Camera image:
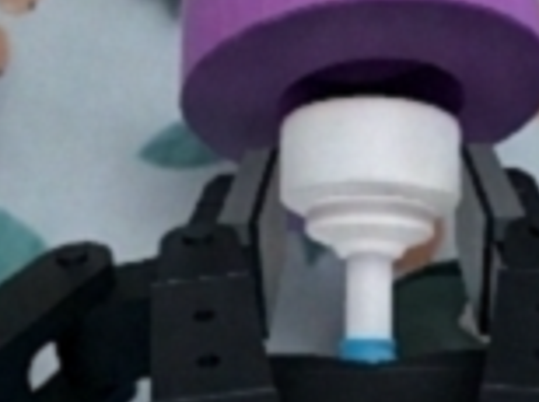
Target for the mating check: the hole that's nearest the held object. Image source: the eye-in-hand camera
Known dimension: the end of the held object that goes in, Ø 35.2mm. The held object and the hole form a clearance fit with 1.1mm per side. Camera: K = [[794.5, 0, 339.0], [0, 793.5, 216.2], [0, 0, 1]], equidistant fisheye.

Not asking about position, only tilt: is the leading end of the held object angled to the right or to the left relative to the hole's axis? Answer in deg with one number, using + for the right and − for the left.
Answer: 5.9
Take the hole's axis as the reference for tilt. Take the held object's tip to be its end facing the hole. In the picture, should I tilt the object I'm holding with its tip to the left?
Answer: Yes
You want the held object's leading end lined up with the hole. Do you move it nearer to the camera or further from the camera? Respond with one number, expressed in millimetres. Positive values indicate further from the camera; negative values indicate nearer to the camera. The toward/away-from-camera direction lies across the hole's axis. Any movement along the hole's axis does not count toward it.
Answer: -3.4
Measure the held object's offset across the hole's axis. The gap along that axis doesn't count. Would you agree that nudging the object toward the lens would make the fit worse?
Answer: No
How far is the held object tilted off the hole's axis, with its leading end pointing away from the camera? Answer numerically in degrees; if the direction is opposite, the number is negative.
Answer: -6.3
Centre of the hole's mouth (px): x=370, y=107
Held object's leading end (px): x=370, y=128
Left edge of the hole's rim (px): x=275, y=118
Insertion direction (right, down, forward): [-0.08, -0.94, 0.34]
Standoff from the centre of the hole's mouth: 2.9 mm
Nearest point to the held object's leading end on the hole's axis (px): x=371, y=121
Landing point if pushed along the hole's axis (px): x=369, y=115
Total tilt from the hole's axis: 8.6°
